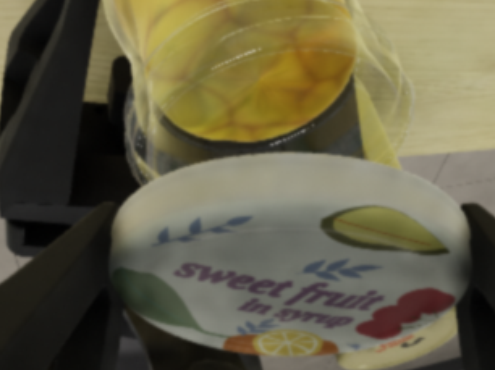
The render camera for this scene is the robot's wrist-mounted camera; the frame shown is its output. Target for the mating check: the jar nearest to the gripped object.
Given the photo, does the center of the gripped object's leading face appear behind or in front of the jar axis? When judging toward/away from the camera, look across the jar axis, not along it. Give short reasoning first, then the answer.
Leading end at [290, 254], jar at [279, 152]
Gap along the axis ≈ 20.7 mm
Pushed straight on, it lands at [263, 160]
Its miss has a component of 3.5 px away from the viewer
Scale that way ≈ 3.16 px/mm
Offset = 3.5 / 3.16 = 1.1 mm
Answer: Behind
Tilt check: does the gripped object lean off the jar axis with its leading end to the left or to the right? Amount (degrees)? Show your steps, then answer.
Leading end at [290, 254]
10 mm back along its center line: [290, 308]
If it were straight, that would be at [305, 306]
The difference has a component of 15.4 px to the left
At about 6.3 px/mm, that's 15.4 / 6.3 = 2.4 mm
Its tail end leans asin(2.4 / 10) = 14° that way, so its leading end points to the right
Answer: Right, 14°
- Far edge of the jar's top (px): [299, 222]
